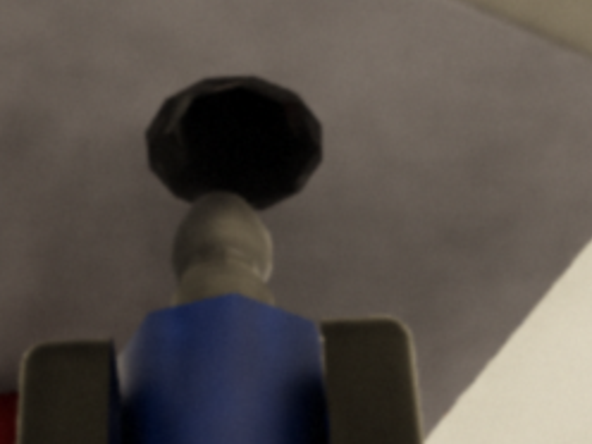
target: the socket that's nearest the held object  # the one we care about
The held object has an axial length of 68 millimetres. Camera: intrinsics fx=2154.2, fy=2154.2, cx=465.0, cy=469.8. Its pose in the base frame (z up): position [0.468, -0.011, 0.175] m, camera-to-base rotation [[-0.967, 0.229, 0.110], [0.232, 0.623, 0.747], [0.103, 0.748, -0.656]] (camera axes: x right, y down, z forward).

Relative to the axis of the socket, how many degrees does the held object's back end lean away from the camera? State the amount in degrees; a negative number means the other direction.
0
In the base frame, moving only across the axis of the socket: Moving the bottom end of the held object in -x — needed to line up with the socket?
Yes
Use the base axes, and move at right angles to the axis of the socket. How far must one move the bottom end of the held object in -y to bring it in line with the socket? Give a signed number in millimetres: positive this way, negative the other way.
-2.7
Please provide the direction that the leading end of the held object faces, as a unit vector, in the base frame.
[-0.01, 0.00, -1.00]
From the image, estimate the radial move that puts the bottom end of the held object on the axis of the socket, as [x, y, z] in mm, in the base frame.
[-0.7, 2.7, 0.0]
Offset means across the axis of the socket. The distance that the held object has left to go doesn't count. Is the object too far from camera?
No
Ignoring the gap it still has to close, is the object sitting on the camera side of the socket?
Yes
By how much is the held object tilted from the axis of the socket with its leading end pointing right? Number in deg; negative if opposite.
+1
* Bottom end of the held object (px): [220, 212]
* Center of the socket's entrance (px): [234, 146]
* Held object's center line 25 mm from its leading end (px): [226, 438]
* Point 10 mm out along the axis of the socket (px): [238, 224]
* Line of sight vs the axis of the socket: 40°
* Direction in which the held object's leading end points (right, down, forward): [-0.09, -0.75, 0.65]
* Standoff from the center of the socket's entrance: 11.2 mm
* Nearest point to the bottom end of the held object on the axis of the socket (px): [239, 233]
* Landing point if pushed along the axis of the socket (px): [216, 124]
